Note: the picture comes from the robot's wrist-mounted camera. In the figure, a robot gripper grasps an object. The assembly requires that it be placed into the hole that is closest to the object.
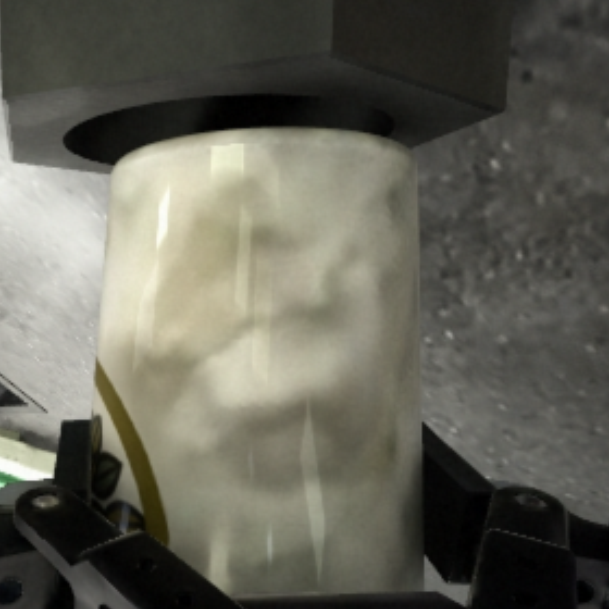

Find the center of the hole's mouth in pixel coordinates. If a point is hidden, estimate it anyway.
(222, 141)

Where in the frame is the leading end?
(257, 162)

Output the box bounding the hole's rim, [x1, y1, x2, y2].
[63, 94, 395, 171]

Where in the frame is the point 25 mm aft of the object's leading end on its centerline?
(253, 275)

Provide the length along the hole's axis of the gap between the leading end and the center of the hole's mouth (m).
0.0069

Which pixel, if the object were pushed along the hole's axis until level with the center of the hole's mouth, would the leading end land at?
(258, 129)

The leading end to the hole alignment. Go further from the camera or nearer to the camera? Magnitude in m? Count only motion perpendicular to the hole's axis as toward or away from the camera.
Can't tell exactly from this view: somewhere between 0.0020 m further and 0.0130 m further. A closer look or another angle would help.

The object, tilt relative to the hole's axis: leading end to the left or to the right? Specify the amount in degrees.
1 degree right
